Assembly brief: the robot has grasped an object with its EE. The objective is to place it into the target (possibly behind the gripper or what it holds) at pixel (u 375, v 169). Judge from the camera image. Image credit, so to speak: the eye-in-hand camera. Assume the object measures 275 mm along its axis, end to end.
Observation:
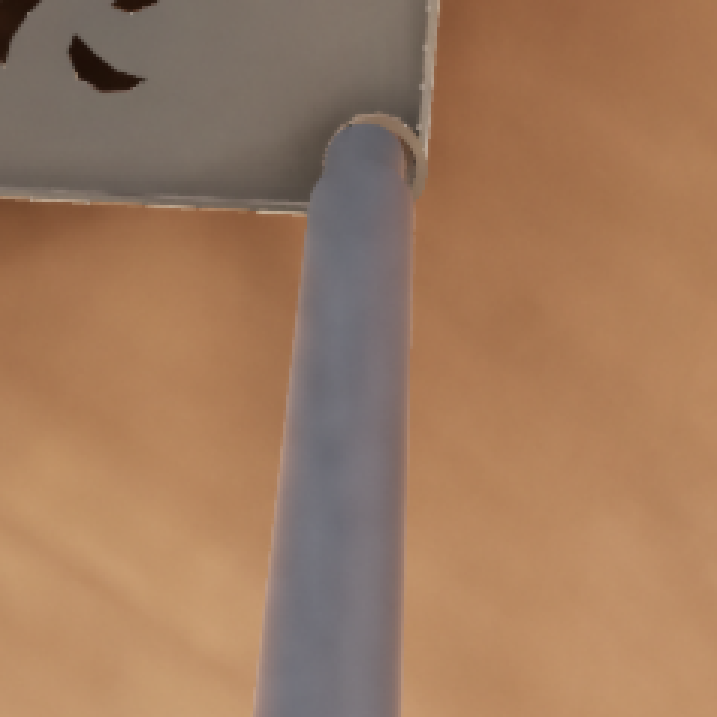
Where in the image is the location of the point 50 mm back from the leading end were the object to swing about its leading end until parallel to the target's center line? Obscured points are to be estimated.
(380, 227)

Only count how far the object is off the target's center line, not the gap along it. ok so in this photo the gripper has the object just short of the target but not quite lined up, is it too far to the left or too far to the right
too far to the left

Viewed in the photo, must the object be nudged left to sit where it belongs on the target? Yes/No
No

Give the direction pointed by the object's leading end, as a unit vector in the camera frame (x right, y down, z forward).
[0.05, -0.62, 0.79]

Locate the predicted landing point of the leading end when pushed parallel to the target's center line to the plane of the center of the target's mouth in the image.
(363, 154)

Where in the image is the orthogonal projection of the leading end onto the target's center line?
(377, 176)

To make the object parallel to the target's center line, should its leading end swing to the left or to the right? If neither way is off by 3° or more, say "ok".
Left

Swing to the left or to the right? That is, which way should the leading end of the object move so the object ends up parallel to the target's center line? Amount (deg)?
Left, 4°

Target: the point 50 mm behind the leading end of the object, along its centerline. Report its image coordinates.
(354, 307)

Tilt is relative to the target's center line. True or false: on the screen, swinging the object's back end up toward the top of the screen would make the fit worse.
False

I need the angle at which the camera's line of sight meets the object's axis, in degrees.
23°

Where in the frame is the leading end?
(364, 160)

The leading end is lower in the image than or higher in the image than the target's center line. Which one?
Higher

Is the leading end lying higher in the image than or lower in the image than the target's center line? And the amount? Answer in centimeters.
Higher, 0.24 cm

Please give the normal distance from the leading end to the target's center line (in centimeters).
0.31 cm
